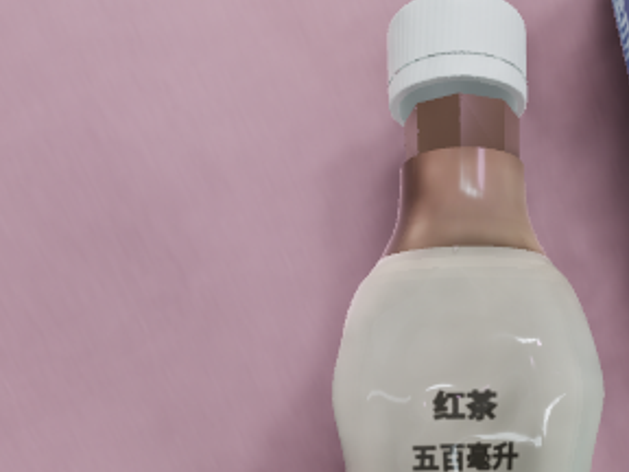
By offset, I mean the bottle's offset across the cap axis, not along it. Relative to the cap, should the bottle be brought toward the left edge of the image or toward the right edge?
It should be brought toward the left edge.
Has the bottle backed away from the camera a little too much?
No
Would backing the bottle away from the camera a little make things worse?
No
